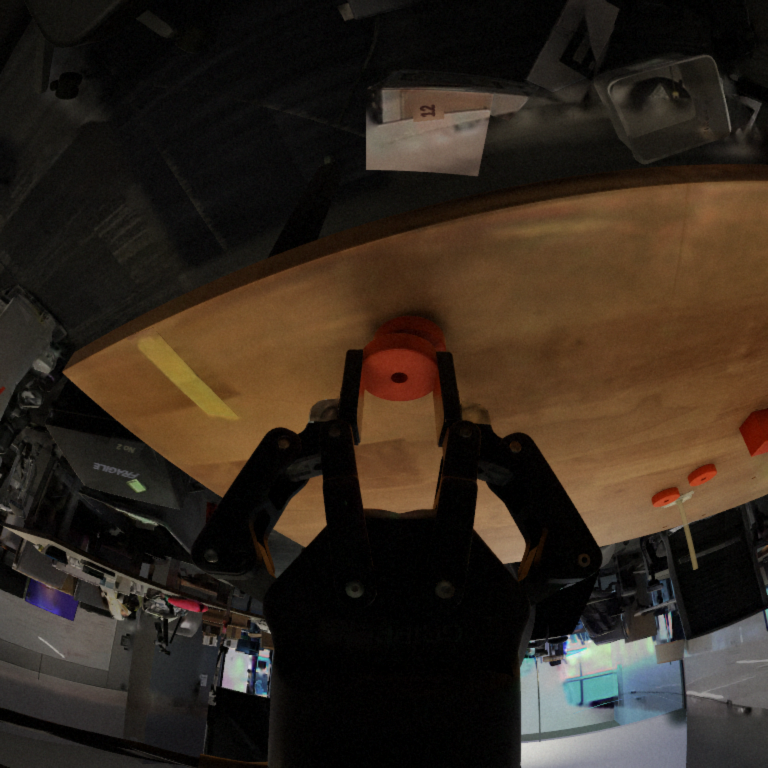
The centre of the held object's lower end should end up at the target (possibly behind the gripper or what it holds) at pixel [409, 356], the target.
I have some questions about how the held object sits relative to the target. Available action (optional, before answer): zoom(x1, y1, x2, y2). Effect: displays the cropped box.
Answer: zoom(300, 260, 480, 440)
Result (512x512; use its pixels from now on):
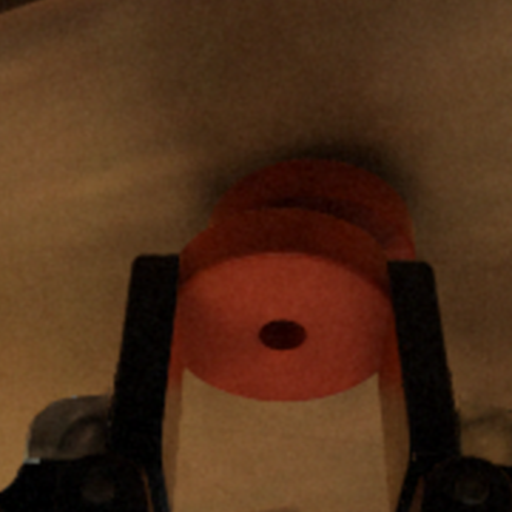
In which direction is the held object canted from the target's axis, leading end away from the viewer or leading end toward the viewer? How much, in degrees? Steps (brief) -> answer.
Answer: If it were straight, the held object would be seen about 47° from end-on
It's seen about 48° from end-on
Its tail end leans 48 - 47 = 1° away from the viewer, so its leading end points toward the viewer
Final answer: toward, 1°
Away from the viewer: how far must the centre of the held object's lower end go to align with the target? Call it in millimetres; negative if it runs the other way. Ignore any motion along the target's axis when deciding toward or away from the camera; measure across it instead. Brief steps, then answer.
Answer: Leading end at (283, 286), target at (310, 274)
Gap along the axis ≈ 9.6 mm
Pushed straight on, it lands at (283, 245)
Its miss has a component of 29.7 px toward the viewer
Scale that way ≈ 4.13 px/mm
Offset = 29.7 / 4.13 = 7.2 mm
Final answer: 7.2
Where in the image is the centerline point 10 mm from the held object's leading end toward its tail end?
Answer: (282, 334)
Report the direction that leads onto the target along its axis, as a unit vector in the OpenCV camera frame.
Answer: [0.03, -0.77, 0.64]
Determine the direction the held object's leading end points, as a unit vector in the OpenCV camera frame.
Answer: [0.03, -0.78, 0.62]
